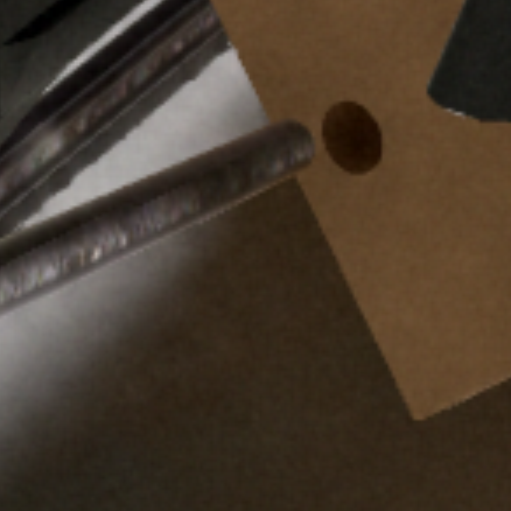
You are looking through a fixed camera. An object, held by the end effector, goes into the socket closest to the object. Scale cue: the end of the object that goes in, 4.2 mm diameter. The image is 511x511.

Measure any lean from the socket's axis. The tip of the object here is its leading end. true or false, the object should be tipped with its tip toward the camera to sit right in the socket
true
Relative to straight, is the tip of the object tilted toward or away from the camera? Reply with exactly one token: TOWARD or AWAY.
AWAY
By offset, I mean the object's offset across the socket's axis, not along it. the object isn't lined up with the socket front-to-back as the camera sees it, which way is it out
forward, toward the camera
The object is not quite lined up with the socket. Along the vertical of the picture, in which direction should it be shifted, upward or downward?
Downward
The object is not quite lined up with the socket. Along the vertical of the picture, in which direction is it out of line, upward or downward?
Upward
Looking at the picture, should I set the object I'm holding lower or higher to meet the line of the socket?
lower
